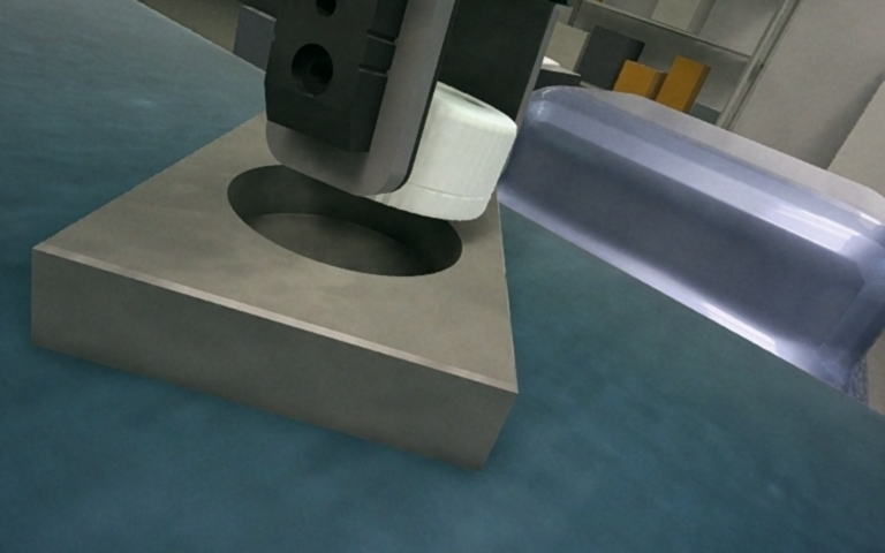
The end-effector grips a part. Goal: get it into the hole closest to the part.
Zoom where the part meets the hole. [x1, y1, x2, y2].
[120, 0, 650, 530]
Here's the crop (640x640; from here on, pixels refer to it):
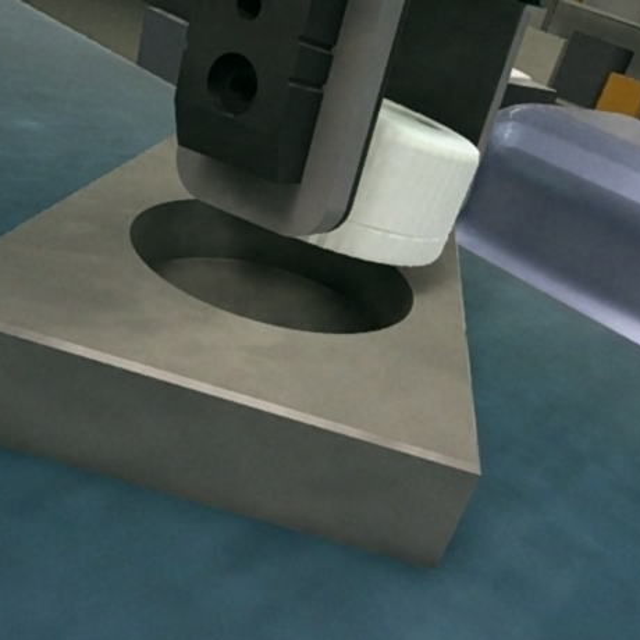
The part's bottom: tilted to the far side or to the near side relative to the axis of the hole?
near side
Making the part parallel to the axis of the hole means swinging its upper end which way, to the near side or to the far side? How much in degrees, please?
4 deg to the near side
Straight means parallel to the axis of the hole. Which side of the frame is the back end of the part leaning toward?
Right
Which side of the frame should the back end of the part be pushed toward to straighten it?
Left
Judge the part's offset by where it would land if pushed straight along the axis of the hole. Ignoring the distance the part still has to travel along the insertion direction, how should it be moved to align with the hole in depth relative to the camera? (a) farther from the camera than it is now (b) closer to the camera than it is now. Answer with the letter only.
b
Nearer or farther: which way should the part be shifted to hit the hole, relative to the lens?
Nearer
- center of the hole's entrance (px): [279, 258]
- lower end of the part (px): [318, 207]
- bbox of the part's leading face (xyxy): [187, 155, 437, 267]
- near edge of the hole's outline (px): [258, 321]
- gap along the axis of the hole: 5.8 mm
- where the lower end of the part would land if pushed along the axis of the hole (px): [308, 241]
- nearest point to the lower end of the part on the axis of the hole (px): [288, 222]
